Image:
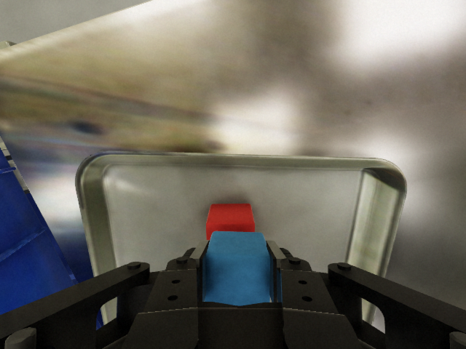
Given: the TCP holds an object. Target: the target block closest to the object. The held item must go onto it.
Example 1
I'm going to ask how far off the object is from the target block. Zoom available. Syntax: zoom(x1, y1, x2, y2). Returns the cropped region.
zoom(150, 170, 310, 330)
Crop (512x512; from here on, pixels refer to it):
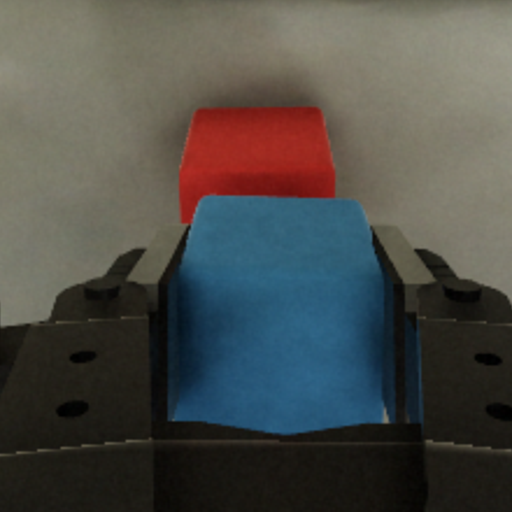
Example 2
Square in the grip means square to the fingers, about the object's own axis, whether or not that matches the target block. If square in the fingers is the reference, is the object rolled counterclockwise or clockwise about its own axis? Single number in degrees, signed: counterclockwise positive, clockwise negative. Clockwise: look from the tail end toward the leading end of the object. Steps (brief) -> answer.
Across its leading end, its midline runs from (198, 277) to (358, 282)
Square in the fingers, that would run from (198, 279) to (358, 280)
So it's rolled about 2° clockwise
Final answer: -2
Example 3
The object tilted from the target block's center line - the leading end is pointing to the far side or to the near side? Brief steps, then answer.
If it were straight, the object would be seen about 38° from end-on
It's seen about 28° from end-on
Its tail end leans 38 - 28 = 10° to the near side, so its leading end points to the far side
Final answer: Far side
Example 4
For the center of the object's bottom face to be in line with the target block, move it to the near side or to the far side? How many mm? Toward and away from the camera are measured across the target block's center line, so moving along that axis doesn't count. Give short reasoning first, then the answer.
Leading end at (278, 280), target block at (258, 248)
Gap along the axis ≈ 13.4 mm
Pushed straight on, it lands at (277, 241)
Its miss has a component of 6.0 px to the near side
Scale that way ≈ 3.73 px/mm
Offset = 6.0 / 3.73 = 1.6 mm
Final answer: Far side, 1.6 mm
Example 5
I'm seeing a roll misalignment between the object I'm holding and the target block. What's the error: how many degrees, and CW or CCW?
2° CW
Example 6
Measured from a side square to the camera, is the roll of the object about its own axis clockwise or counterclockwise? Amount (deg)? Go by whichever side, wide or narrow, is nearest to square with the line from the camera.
Clockwise, 2 degrees
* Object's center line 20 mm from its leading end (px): (278, 335)
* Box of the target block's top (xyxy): [178, 171, 334, 319]
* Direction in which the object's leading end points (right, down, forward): [0.01, -0.10, 0.99]
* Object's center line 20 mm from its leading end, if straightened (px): (280, 352)
